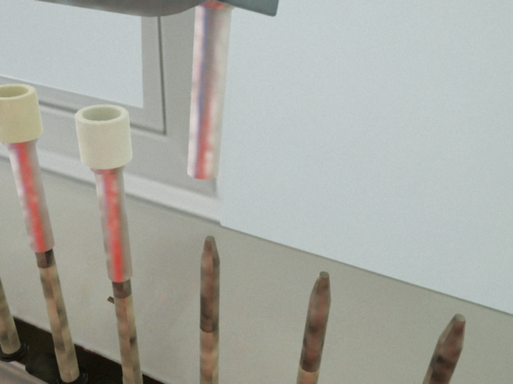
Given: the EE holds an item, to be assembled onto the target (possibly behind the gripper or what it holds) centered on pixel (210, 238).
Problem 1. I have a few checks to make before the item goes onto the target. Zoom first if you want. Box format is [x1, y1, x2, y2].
[110, 70, 320, 280]
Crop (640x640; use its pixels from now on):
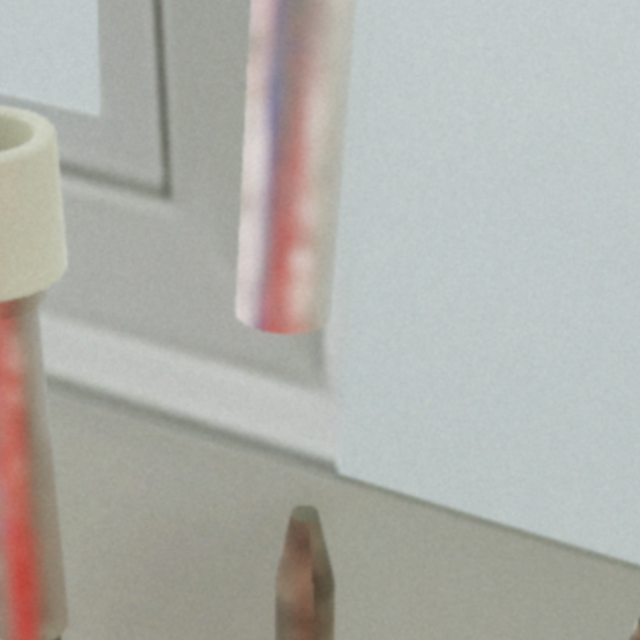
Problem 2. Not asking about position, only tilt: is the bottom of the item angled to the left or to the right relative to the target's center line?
left
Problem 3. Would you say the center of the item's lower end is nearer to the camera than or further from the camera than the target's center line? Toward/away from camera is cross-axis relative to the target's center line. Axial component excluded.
nearer
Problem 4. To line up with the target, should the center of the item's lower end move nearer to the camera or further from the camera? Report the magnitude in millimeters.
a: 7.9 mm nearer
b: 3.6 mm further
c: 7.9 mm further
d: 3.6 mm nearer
b
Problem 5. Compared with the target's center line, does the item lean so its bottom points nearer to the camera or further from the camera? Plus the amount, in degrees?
nearer, 5°
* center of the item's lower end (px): (283, 314)
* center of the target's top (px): (304, 513)
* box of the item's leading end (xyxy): [235, 295, 330, 334]
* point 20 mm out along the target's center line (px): (305, 392)
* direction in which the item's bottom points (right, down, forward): [-0.11, 0.90, 0.43]
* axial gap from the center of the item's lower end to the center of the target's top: 33.8 mm
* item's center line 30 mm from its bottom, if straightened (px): (282, 87)
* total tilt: 6°
